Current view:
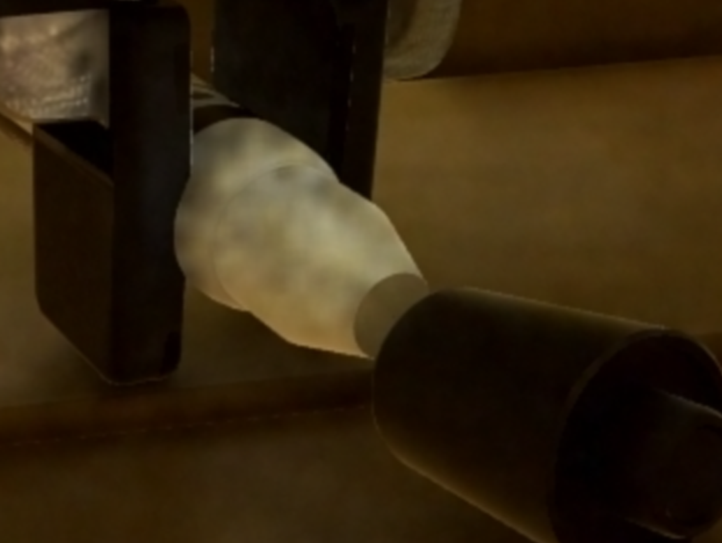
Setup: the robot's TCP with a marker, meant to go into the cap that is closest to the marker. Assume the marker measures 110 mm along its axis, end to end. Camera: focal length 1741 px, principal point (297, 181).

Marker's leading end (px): (393, 316)
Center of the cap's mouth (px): (446, 378)
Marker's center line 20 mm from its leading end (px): (274, 232)
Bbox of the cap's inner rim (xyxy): [373, 289, 515, 466]
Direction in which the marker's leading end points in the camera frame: [0.51, 0.33, -0.79]
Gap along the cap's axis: 7.9 mm
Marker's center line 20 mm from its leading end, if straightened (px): (267, 271)
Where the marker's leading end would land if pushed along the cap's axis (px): (451, 336)

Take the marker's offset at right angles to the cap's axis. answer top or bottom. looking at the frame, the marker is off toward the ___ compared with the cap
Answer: top

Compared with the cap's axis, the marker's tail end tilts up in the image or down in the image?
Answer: Up

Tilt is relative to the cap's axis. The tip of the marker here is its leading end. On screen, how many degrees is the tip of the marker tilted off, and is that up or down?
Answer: 11°, down
